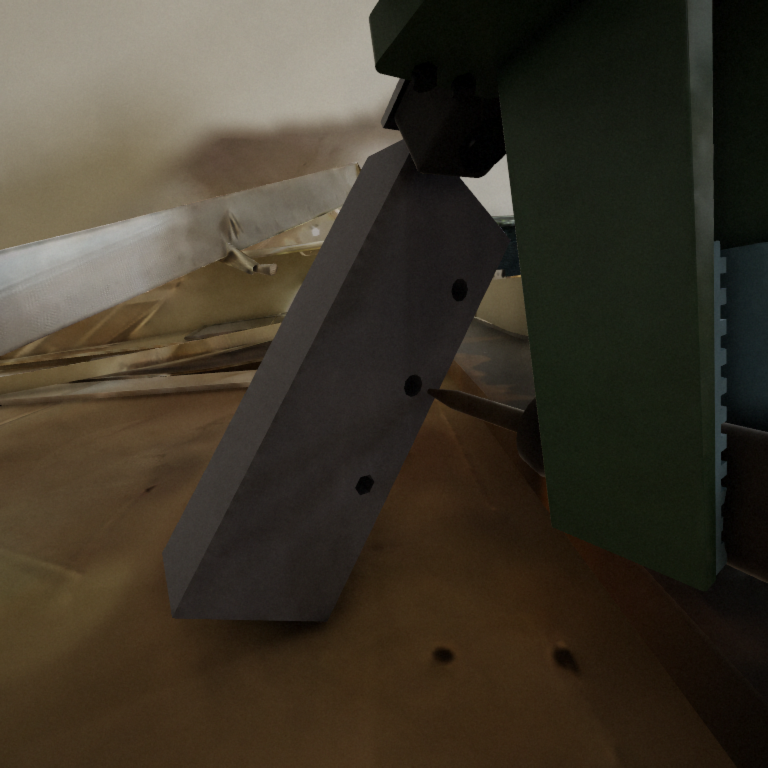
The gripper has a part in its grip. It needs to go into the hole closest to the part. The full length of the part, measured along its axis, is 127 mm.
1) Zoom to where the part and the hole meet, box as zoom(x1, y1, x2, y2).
zoom(380, 330, 510, 460)
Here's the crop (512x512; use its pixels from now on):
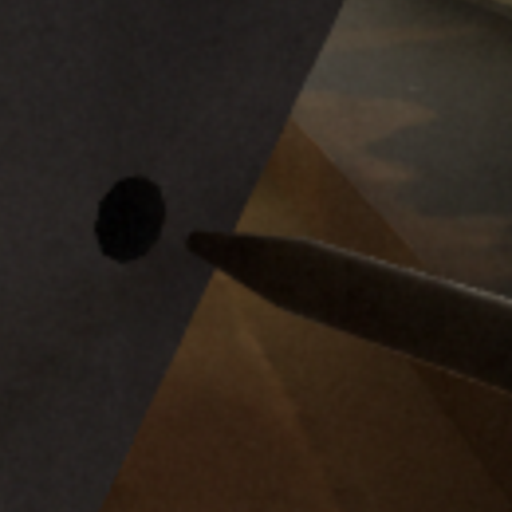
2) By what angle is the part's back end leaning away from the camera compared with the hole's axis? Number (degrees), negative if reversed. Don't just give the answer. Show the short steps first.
If it were straight, the part would be seen about 44° from end-on
It's seen about 43° from end-on
Its back end leans 44 - 43 = 1° towards the camera, so its leading end points away from the camera
=> -1
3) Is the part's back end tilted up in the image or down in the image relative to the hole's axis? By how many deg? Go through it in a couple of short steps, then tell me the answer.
Leading end at (195, 241)
20 mm back along its center line: (377, 303)
If it were straight, that would be at (378, 306)
The difference has a component of 1.7 px up in the image
At about 13.95 px/mm, that's 1.7 / 13.95 = 0.1 mm
Its back end leans asin(0.1 / 20) = 0° that way
=> 0°
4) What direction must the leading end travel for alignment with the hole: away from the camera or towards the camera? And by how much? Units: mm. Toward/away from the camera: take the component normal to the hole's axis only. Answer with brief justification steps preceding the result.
Leading end at (195, 241), hole at (130, 219)
Gap along the axis ≈ 1.2 mm
Pushed straight in, it lands at (185, 238)
Its miss has a component of 58.0 px away from the camera
Scale that way ≈ 9.08 px/mm
Offset = 58.0 / 9.08 = 6.4 mm
=> Towards, 6.4 mm
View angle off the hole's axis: 41°
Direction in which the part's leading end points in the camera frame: [-0.55, -0.21, 0.81]
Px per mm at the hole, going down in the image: 12.4
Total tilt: 1°
